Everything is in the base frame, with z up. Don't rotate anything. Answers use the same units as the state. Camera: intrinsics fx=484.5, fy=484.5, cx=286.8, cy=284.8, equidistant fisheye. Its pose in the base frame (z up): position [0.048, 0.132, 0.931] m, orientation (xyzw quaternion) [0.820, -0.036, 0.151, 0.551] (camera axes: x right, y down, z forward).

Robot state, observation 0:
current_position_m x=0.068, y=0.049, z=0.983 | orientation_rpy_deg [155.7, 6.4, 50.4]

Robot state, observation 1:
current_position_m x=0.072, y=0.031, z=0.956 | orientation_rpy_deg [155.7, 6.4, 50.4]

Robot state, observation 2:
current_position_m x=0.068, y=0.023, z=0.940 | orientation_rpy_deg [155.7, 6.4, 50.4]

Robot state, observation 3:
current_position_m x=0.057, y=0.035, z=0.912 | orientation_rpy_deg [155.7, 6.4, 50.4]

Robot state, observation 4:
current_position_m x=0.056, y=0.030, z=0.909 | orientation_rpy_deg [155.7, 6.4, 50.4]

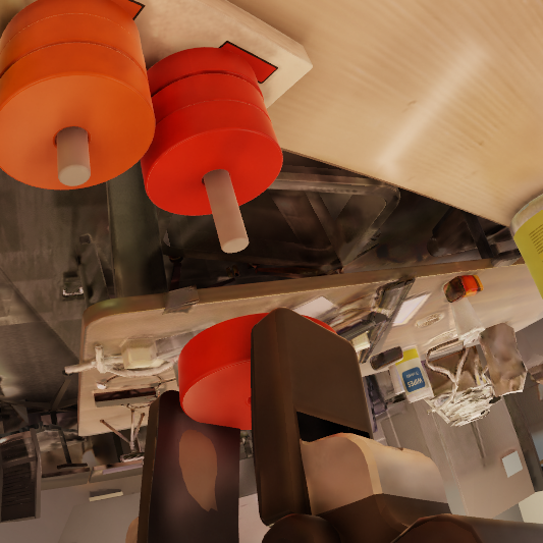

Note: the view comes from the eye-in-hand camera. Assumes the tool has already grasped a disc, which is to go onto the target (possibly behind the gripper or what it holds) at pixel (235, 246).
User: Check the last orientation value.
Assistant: [155.7, 6.4, 50.4]

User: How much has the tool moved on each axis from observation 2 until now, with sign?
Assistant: x=-0.012, y=0.007, z=-0.031

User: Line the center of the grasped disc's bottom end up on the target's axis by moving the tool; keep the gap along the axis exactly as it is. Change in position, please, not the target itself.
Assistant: x=0.002, y=0.002, z=0.000
